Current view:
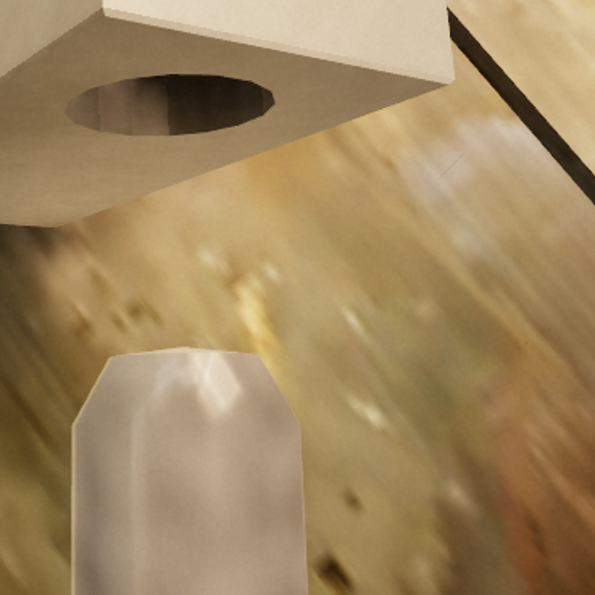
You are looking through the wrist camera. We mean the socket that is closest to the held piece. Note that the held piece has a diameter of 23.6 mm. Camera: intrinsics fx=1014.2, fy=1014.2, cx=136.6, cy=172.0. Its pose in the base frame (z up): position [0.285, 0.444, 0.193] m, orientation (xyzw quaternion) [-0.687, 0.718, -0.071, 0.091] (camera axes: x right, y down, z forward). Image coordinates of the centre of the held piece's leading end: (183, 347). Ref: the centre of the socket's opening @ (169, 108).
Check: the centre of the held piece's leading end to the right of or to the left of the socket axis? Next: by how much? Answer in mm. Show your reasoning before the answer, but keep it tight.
Leading end at (183, 347), socket at (169, 108)
Gap along the axis ≈ 28.6 mm
Pushed straight in, it lands at (171, 91)
Its miss has a component of 2.2 px to the right
Scale that way ≈ 8.59 px/mm
Offset = 2.2 / 8.59 = 0.3 mm
Answer: 0.3 mm right

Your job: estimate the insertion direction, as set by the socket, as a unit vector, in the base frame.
[1.00, 0.00, 0.00]

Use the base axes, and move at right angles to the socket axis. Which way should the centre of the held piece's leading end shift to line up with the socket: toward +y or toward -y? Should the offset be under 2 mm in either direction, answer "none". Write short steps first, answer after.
Move to the right ≈ -0.3 mm, along [0.00, -1.00, 0.01]
Move away from the viewer ≈ 6.4 mm, along [0.00, -0.01, -1.00]
y: -0.3 × -1.0 + 6.4 × -0.01 = 0.2 mm
Answer: none

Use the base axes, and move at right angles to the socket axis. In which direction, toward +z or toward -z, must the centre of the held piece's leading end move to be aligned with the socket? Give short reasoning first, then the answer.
Move to the right ≈ -0.3 mm, along [0.00, -1.00, 0.01]
Move away from the viewer ≈ 6.4 mm, along [0.00, -0.01, -1.00]
z: -0.3 × 0.01 + 6.4 × -1.0 = -6.4 mm
Answer: -z

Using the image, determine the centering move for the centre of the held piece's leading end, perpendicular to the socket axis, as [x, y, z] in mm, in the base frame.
[0.0, 0.2, -6.4]

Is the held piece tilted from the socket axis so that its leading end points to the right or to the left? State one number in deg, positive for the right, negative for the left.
1

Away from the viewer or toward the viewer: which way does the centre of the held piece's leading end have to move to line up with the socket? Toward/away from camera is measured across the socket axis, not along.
Away
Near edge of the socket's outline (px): (168, 74)
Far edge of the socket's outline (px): (171, 135)
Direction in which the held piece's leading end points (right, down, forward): [-0.01, -0.97, 0.22]
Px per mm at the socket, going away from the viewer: 2.4
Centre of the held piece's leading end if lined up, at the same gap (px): (181, 350)
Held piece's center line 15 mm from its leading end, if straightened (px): (191, 493)
